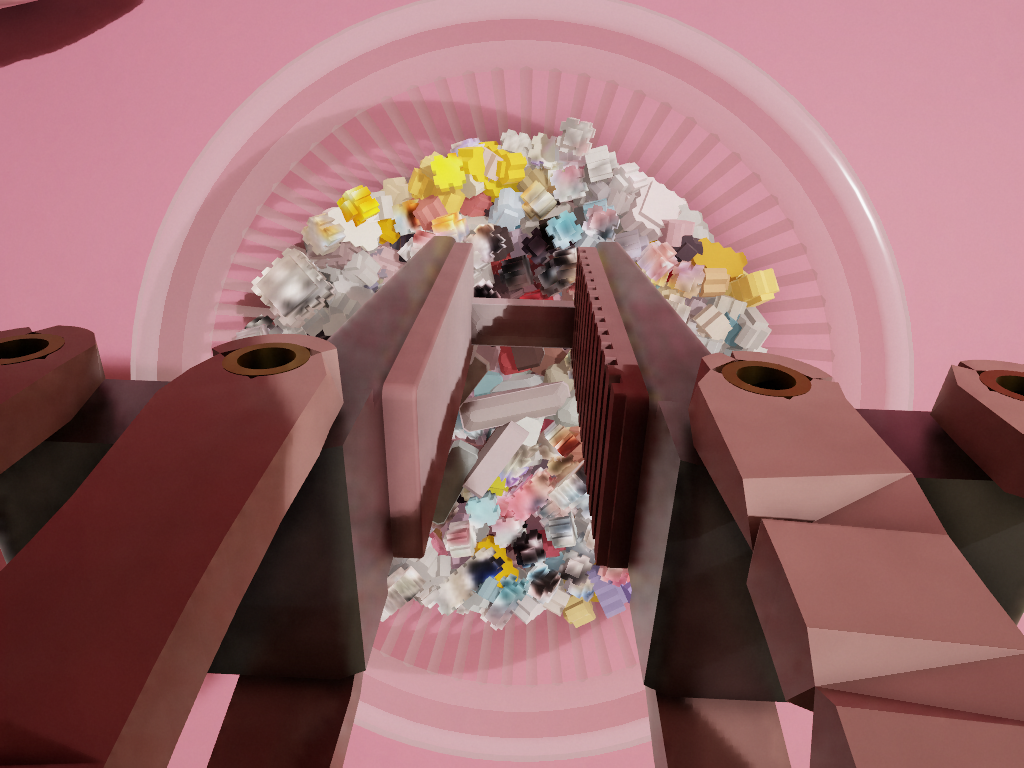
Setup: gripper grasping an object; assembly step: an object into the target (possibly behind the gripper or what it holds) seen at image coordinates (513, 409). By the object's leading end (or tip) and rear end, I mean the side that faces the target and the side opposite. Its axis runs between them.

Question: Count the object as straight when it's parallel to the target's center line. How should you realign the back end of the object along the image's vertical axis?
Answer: Tilt it up

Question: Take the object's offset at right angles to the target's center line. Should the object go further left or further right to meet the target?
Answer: left

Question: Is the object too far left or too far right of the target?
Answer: right

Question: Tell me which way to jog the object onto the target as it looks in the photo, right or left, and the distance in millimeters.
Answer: Left, 2 millimeters

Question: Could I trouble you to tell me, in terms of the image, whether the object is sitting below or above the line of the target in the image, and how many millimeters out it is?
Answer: Above, 19 mm
